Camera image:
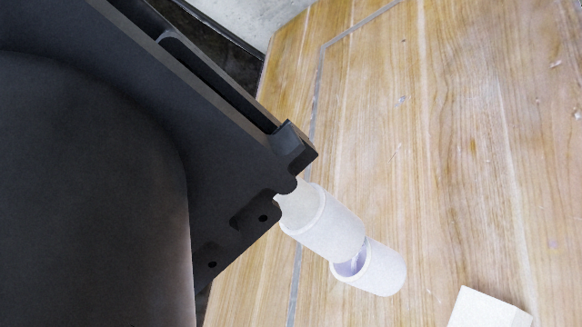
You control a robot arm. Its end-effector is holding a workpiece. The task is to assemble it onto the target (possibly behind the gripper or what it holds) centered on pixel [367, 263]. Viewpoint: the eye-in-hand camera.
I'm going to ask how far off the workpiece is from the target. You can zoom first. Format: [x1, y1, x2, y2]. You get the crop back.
[210, 127, 410, 327]
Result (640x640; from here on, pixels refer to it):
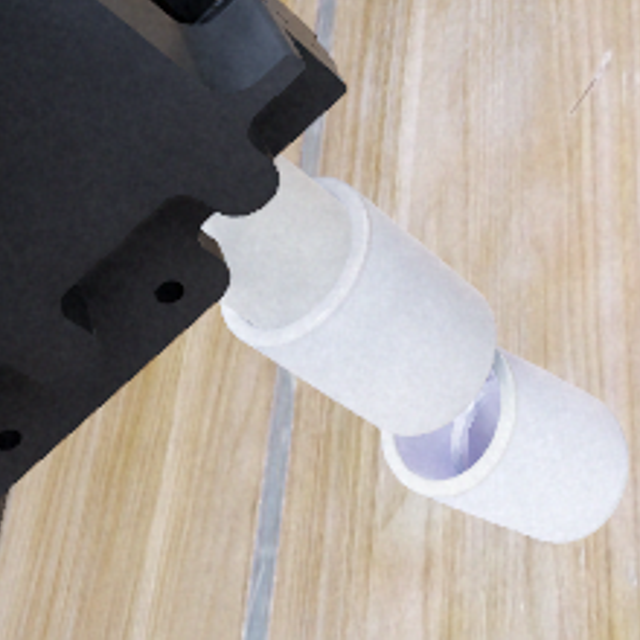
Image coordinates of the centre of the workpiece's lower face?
x=424, y=355
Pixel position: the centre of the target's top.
x=502, y=437
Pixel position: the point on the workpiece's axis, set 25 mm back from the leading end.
x=350, y=301
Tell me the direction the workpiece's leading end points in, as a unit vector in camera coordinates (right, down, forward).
[0.64, 0.52, 0.57]
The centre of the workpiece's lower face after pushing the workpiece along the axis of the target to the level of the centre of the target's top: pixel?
x=511, y=398
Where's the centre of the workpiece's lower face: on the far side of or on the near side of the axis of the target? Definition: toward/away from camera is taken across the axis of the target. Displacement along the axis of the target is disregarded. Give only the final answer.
far side
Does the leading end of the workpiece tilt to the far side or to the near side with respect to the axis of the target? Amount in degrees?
1° to the far side
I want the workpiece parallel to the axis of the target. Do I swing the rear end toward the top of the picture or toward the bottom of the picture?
down
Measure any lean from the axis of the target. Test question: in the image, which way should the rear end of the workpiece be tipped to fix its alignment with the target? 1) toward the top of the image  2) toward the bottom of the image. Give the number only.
2
